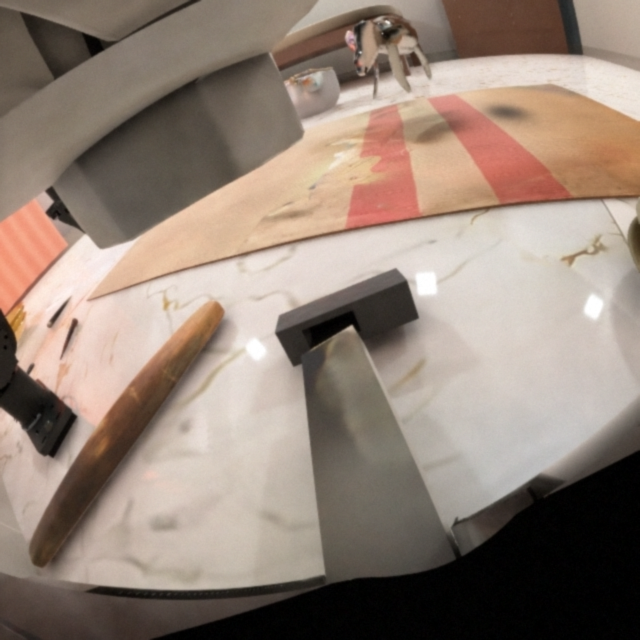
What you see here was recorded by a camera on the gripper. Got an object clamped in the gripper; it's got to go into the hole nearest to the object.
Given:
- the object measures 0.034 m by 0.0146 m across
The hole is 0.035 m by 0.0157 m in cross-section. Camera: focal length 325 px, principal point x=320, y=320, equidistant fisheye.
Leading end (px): x=332, y=349
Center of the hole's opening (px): x=331, y=330
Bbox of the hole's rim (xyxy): [301, 310, 361, 350]
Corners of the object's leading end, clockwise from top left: x=300, y=355, x=351, y=324, x=364, y=343, x=314, y=373
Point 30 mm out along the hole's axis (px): x=334, y=354
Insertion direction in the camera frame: [-0.02, -0.40, 0.91]
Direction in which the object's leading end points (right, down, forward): [-0.10, -0.38, 0.92]
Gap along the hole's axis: 23.9 mm
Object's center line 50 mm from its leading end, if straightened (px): x=338, y=404
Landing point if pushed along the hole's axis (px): x=330, y=331
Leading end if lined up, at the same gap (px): x=333, y=348

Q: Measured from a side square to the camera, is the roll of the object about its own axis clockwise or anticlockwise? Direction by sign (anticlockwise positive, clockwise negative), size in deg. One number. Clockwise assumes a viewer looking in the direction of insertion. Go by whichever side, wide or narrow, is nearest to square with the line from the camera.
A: 17

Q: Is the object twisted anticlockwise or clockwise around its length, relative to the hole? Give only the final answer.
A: Anticlockwise

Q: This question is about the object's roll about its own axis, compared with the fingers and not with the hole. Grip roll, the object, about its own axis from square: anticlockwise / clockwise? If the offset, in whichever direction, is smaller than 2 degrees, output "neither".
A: Anticlockwise

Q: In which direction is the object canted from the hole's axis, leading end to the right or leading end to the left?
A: Left

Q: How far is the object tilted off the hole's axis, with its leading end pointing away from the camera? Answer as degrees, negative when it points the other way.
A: 1
